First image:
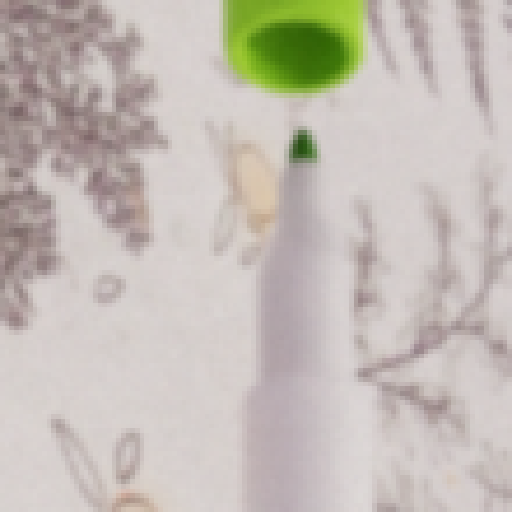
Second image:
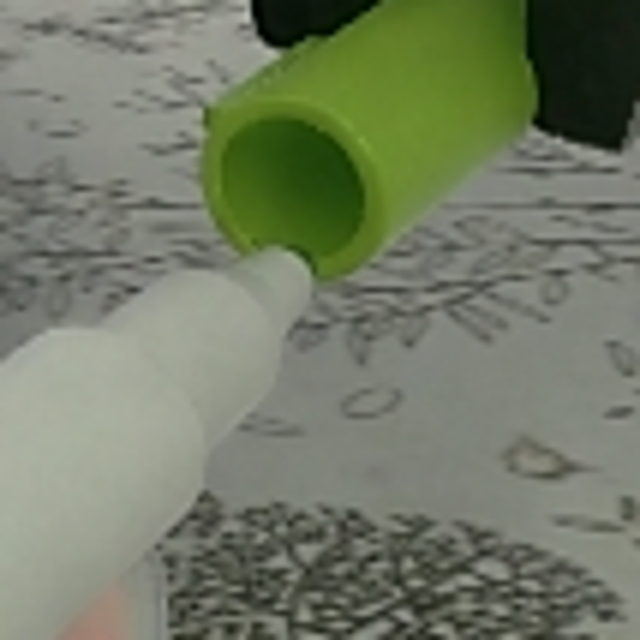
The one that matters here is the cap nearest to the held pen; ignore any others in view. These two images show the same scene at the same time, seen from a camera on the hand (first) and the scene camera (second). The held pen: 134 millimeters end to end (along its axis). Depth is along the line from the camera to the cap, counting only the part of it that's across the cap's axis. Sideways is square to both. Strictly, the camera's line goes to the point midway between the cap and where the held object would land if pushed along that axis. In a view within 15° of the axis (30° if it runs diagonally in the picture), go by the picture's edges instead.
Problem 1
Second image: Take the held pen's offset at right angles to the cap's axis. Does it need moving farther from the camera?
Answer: Yes.
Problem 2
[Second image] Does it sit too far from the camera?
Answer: No.
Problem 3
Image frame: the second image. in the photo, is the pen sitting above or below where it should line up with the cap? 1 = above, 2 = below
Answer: 2
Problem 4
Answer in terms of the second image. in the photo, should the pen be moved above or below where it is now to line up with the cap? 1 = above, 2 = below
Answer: 1
